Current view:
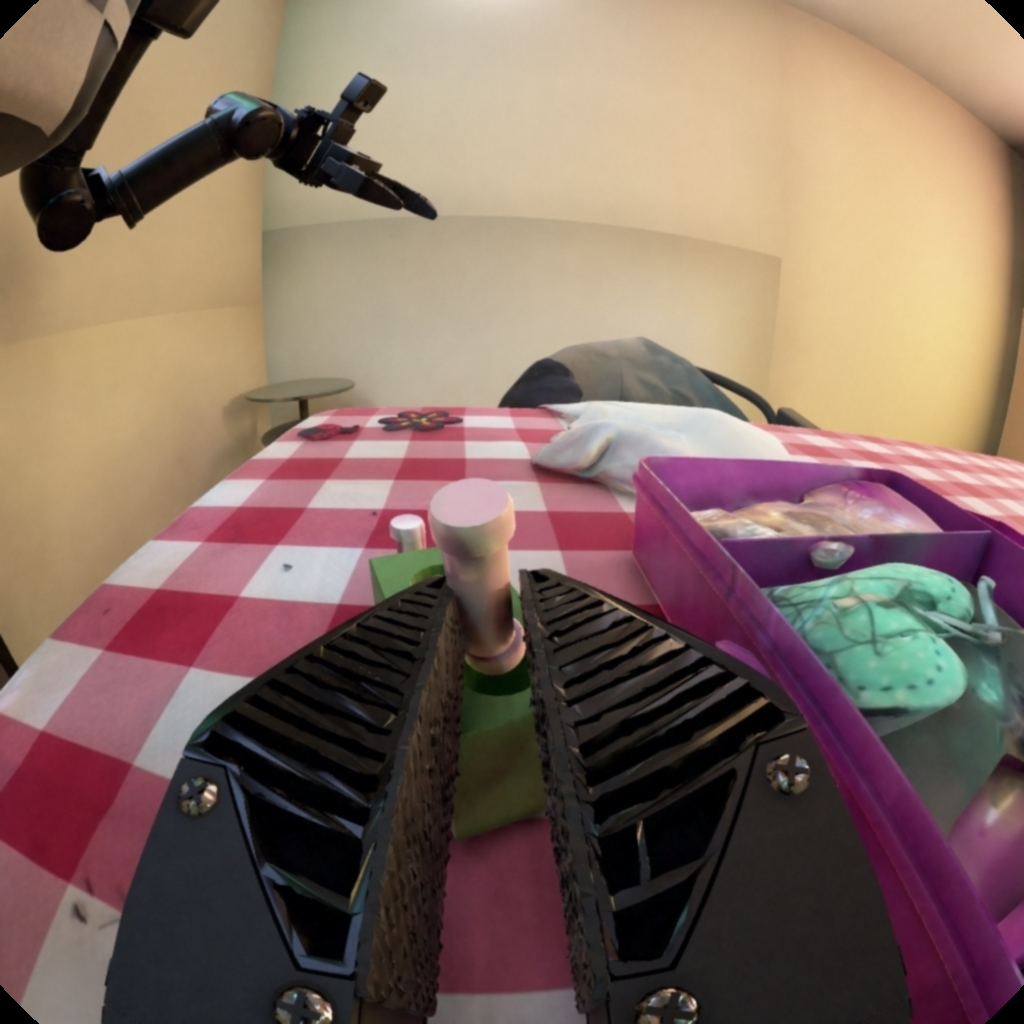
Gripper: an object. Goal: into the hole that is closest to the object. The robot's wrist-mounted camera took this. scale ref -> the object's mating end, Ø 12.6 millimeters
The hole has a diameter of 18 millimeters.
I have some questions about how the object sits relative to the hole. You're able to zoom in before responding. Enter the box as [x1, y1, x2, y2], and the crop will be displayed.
[350, 450, 660, 760]
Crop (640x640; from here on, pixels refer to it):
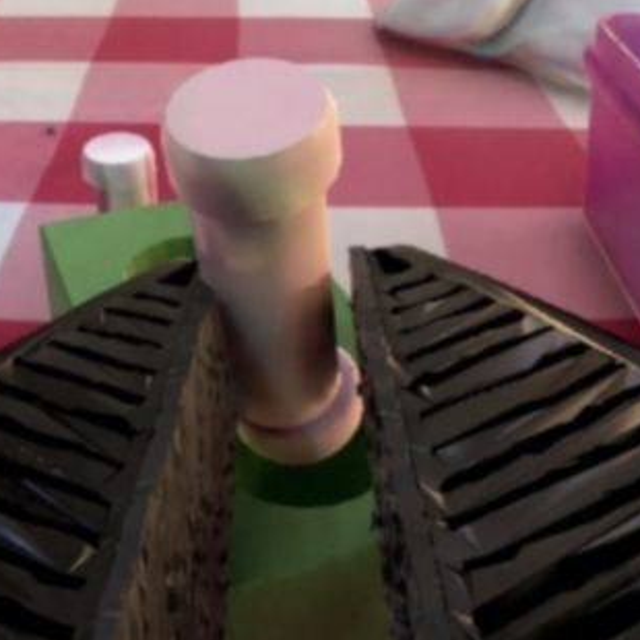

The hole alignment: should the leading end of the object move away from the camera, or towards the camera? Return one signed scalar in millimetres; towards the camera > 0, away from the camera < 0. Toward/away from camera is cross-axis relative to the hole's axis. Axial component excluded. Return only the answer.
1.6

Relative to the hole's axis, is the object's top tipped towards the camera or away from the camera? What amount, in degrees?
towards, 15.4°

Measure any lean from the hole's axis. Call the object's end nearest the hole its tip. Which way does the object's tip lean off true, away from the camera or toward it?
Away

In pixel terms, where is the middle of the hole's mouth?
(306, 442)

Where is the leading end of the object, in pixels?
(299, 417)

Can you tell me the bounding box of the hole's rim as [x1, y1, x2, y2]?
[214, 385, 397, 507]

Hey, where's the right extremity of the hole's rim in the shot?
(398, 443)

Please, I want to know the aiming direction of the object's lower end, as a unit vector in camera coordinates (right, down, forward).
[0.06, 0.76, 0.64]

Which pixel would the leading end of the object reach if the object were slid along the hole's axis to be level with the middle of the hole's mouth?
(298, 431)

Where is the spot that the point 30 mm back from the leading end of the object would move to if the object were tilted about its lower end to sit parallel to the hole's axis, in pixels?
(305, 140)

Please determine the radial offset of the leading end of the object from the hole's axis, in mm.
1.7 mm
